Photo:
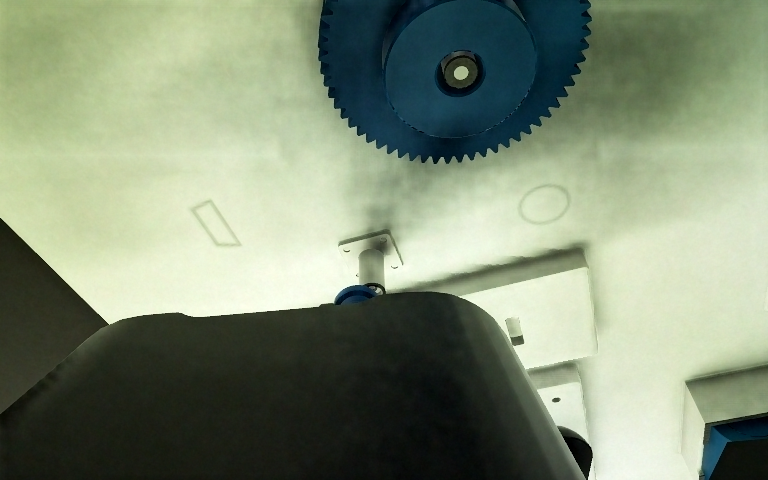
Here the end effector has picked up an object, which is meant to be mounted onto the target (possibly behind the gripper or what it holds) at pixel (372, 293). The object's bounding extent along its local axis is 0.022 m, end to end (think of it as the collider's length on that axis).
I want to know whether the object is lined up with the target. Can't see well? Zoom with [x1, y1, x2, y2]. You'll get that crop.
[310, 260, 420, 370]
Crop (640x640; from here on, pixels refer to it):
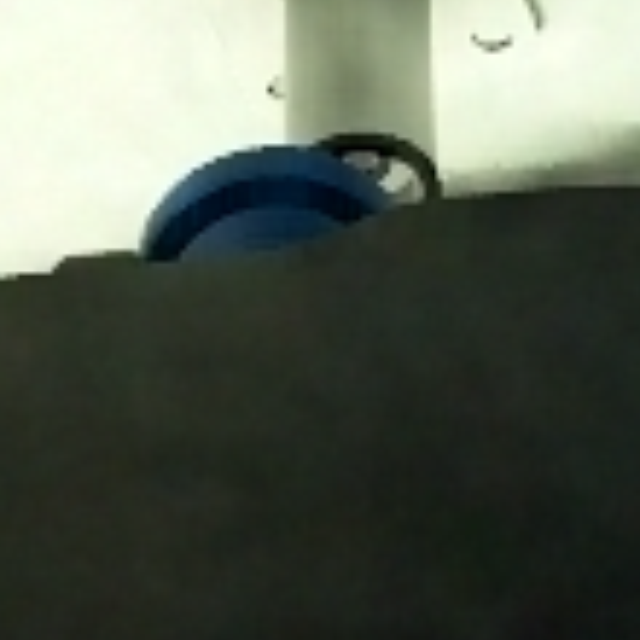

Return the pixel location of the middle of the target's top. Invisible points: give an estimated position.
[361, 194]

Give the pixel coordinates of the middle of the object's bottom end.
[277, 267]

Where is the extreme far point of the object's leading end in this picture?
[279, 391]

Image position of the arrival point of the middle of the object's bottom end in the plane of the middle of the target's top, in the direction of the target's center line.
[277, 197]

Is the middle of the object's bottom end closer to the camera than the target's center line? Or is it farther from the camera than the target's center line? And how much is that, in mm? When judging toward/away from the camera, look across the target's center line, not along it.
0.1 mm farther

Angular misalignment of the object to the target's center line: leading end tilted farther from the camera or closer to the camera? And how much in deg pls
20° farther

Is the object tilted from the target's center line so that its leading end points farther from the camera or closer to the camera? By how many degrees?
20° farther
